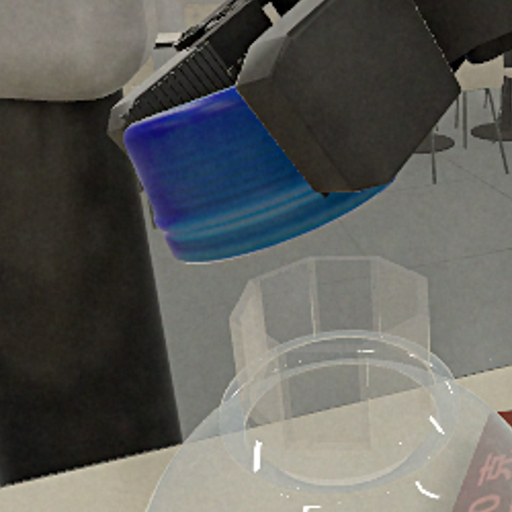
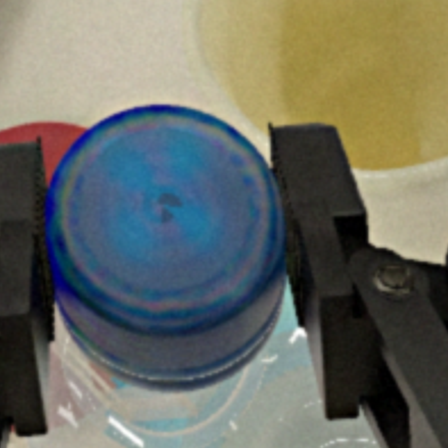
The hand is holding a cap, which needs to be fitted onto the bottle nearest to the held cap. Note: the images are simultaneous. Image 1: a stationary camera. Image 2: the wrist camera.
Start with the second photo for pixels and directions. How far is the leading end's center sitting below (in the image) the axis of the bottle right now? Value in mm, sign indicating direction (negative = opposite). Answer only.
0

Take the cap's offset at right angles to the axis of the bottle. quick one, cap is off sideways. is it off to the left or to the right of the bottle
to the right

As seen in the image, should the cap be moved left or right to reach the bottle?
Left

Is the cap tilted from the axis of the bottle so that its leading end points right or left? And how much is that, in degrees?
14 deg left

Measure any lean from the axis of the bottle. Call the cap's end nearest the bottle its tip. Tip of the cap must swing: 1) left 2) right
2

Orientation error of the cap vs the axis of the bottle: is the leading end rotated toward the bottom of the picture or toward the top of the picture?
down
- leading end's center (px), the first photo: [288, 207]
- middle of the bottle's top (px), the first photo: [332, 296]
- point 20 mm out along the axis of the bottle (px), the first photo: [321, 146]
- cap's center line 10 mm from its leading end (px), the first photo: [259, 137]
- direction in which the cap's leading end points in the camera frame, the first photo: [0.33, 0.91, 0.23]
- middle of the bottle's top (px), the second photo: [132, 302]
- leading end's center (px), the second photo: [167, 271]
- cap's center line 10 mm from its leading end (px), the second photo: [164, 233]
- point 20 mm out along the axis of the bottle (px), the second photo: [88, 258]
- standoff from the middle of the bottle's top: 10 mm
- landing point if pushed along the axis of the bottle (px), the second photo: [186, 293]
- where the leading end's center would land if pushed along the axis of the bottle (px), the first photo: [294, 277]
